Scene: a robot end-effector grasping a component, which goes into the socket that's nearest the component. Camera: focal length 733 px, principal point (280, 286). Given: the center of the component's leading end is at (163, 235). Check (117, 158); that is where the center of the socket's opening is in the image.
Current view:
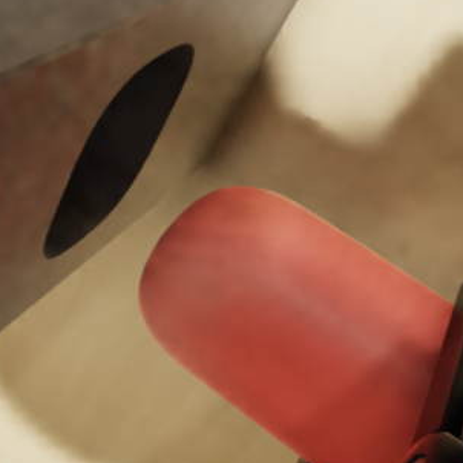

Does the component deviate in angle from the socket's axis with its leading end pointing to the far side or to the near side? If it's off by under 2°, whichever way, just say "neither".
near side
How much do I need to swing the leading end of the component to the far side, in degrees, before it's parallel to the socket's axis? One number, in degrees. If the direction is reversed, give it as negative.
+4
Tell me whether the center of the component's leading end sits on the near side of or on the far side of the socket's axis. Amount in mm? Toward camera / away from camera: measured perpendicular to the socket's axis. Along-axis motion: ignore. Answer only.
far side, 8.7 mm
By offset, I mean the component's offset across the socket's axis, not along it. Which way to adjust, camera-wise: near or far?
Near.
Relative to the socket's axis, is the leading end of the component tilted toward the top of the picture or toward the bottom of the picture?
down
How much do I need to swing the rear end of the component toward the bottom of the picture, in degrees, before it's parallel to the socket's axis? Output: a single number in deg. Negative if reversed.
+3
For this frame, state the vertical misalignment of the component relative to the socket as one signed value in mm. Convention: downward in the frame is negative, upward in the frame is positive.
-4.7 mm
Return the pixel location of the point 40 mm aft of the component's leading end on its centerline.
(367, 381)
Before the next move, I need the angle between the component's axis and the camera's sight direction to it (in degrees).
85°
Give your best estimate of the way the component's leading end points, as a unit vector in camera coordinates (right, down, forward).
[-0.81, -0.58, -0.08]
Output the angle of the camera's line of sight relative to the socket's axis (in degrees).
75°
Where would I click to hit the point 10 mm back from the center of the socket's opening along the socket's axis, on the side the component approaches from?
(170, 201)
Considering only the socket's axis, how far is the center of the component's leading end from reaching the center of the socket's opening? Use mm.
10.9 mm
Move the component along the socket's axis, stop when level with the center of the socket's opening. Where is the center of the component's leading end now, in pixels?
(109, 192)
